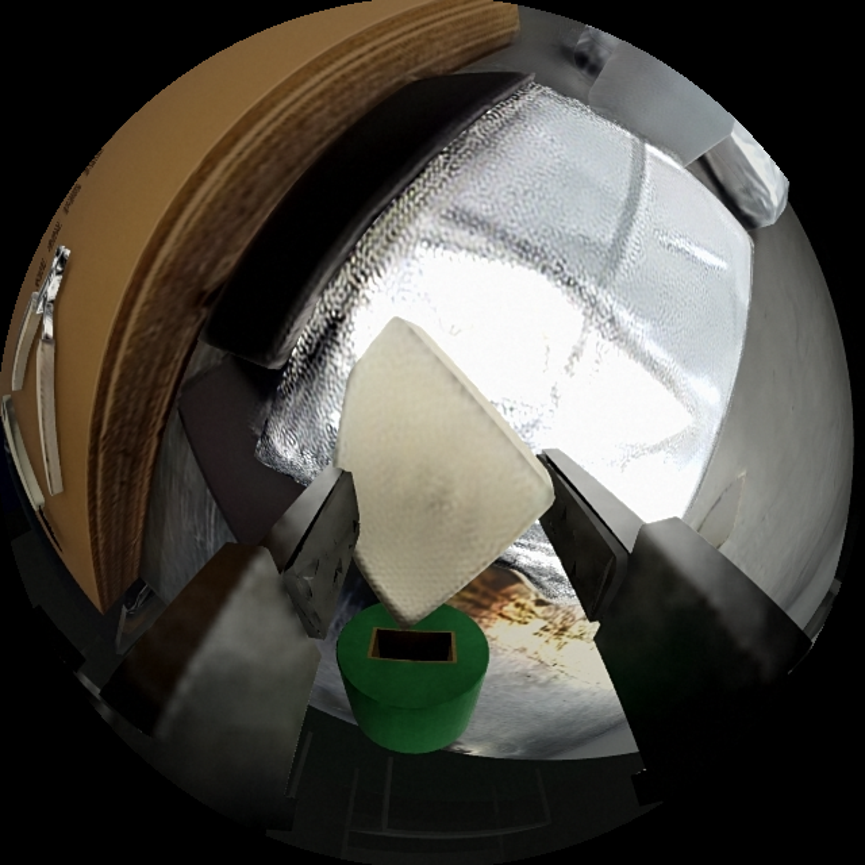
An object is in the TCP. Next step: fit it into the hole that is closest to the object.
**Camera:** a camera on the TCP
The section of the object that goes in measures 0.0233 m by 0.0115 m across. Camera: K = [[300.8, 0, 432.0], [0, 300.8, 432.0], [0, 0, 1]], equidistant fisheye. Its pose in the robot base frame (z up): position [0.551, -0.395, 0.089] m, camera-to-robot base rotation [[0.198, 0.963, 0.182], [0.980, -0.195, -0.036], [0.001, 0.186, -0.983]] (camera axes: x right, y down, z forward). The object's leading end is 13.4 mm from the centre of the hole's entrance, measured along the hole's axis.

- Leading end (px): [411, 618]
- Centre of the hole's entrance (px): [412, 645]
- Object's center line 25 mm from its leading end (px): [411, 547]
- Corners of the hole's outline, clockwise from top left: [376, 628], [451, 632], [452, 661], [371, 656]
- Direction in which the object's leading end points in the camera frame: [-0.04, 0.98, 0.18]
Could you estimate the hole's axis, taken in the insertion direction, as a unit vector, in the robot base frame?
[0.97, -0.24, 0.00]
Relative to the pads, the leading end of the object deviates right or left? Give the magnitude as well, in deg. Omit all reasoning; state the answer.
5° left
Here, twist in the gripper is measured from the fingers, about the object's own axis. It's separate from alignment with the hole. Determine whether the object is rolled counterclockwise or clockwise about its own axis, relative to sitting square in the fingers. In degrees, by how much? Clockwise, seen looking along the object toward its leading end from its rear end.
18° clockwise
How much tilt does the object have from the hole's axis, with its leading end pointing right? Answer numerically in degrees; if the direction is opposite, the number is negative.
0
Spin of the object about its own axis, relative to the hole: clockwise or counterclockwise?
Clockwise
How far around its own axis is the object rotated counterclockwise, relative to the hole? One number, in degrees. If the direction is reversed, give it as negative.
-19
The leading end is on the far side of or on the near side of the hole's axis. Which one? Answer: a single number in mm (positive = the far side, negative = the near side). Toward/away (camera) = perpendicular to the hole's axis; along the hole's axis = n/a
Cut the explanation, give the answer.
0
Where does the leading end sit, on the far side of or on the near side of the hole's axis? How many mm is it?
0 mm
